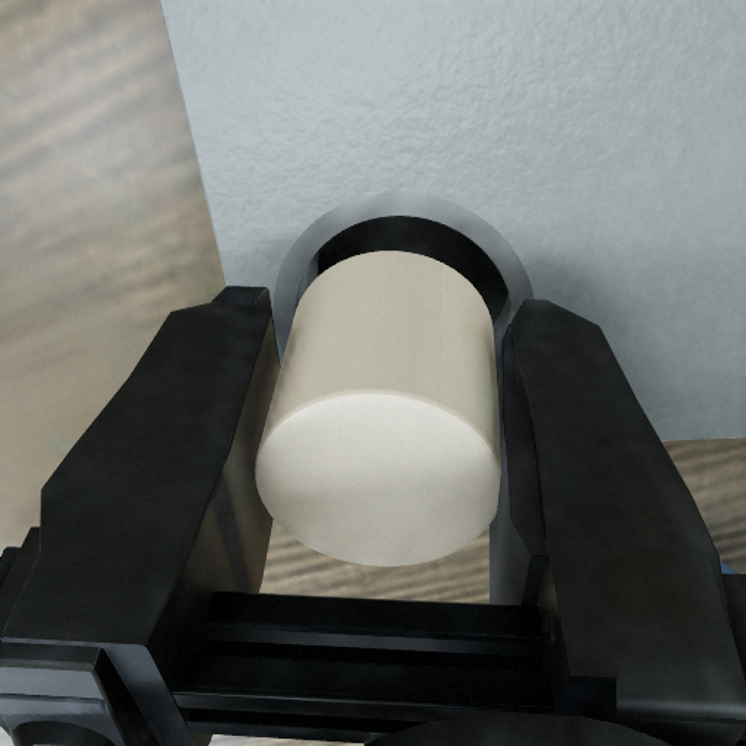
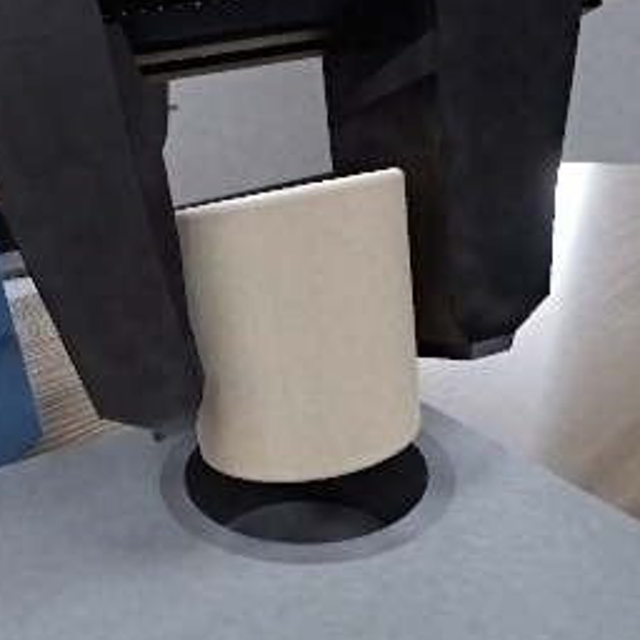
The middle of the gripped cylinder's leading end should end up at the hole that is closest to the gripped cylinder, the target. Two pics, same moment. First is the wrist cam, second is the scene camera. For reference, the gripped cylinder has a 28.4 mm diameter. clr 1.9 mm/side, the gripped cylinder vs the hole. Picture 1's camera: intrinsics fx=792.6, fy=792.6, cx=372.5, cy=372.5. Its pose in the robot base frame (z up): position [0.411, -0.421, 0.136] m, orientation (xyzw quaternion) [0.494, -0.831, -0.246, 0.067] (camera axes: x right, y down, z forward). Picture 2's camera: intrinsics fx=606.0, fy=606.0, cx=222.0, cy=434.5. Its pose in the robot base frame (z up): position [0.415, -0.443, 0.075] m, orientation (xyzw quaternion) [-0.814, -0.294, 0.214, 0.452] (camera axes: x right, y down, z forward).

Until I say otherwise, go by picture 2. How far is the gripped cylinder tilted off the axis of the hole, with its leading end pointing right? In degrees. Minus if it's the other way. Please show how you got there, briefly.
Leading end at (307, 433)
20 mm back along its center line: (285, 280)
If it were straight, that would be at (305, 283)
The difference has a component of 20.1 px left
At about 8.58 px/mm, that's 20.1 / 8.58 = 2.3 mm
Its rear end leans asin(2.3 / 20) = 7° that way, so its leading end points right
Answer: 7

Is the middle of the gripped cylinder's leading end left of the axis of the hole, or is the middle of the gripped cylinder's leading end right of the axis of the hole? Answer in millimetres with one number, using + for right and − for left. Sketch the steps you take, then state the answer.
Leading end at (307, 433), hole at (302, 465)
Gap along the axis ≈ 4.7 mm
Pushed straight in, it lands at (308, 463)
Its miss has a component of 5.3 px right
Scale that way ≈ 7.46 px/mm
Offset = 5.3 / 7.46 = 0.7 mm
Answer: 0.7

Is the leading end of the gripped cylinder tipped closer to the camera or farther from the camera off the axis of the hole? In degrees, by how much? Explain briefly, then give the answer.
If it were straight, the gripped cylinder would be seen about 60° from end-on
It's seen about 68° from end-on
Its rear end leans 68 - 60 = 8° farther from the camera, so its leading end points closer to the camera
Answer: Closer, 8°
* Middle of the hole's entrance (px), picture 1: (401, 321)
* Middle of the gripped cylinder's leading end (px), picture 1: (392, 336)
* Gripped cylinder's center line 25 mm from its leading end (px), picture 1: (381, 459)
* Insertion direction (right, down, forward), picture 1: [0.13, -0.47, 0.87]
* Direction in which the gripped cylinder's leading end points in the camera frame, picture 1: [0.08, -0.62, 0.78]
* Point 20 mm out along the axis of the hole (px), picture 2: (300, 324)
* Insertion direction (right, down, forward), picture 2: [0.08, 0.86, 0.50]
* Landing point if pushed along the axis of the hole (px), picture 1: (396, 322)

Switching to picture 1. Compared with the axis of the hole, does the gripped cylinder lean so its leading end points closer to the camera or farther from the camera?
Closer

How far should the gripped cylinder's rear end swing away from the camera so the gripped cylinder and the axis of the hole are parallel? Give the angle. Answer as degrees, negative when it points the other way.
-9
